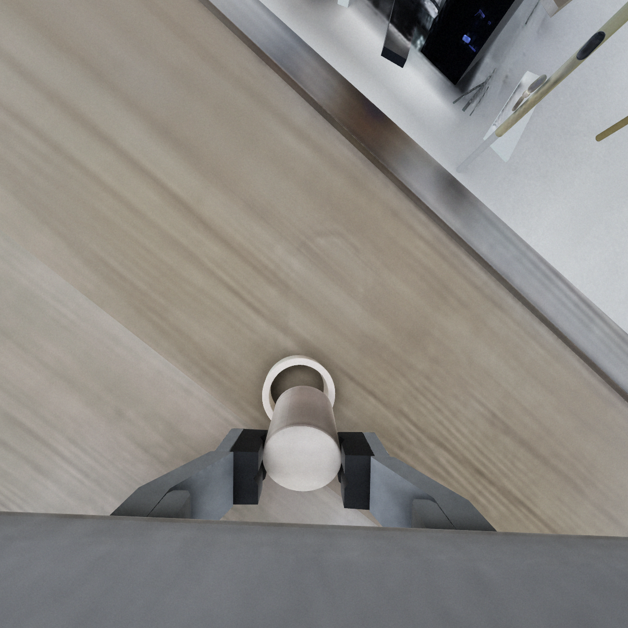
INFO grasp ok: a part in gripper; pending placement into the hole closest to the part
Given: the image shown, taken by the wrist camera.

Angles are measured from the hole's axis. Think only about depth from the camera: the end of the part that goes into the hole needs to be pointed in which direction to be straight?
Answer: Away from the camera

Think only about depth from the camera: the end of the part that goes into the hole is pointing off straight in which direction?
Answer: Toward the camera

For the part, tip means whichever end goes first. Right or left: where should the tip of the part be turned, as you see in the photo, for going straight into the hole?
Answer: left

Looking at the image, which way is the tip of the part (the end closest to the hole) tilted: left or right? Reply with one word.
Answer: right

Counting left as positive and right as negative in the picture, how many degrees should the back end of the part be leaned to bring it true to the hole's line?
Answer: -10°

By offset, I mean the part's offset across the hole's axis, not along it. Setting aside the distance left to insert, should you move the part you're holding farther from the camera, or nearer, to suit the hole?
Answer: Nearer

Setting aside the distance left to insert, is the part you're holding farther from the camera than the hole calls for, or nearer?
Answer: Farther
